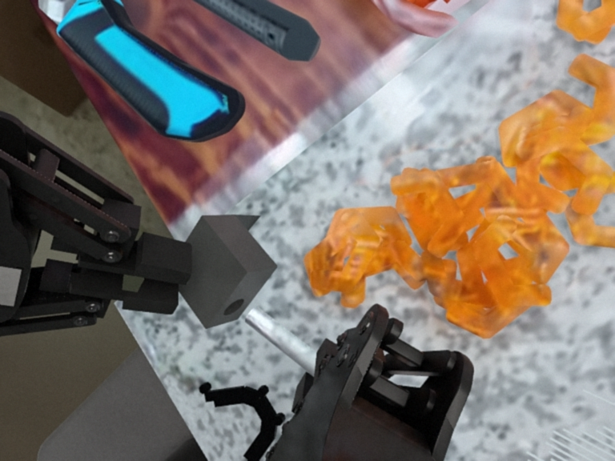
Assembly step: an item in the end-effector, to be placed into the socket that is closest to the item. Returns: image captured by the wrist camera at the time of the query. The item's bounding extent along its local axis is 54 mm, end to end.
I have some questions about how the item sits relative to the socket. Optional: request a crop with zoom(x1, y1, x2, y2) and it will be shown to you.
zoom(180, 260, 340, 420)
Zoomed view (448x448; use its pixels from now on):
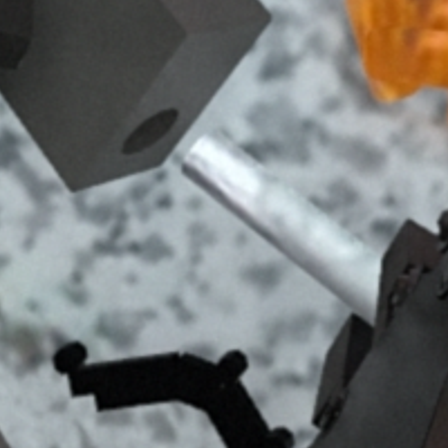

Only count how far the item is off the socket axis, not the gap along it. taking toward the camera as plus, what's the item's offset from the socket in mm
+7.2 mm

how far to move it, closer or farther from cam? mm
farther, 7.2 mm

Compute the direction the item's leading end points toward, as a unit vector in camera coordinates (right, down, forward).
[-0.78, -0.53, 0.32]

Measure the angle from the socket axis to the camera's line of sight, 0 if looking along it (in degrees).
69°

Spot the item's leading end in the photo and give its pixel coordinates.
[199, 152]

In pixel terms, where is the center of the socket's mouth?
[150, 131]

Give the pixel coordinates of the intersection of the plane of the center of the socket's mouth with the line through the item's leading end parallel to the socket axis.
[160, 101]

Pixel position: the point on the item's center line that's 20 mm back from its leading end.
[306, 236]

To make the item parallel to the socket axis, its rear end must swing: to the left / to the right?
Left

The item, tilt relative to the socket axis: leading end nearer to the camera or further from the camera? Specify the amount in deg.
0°

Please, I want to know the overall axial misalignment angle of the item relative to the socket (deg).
13°
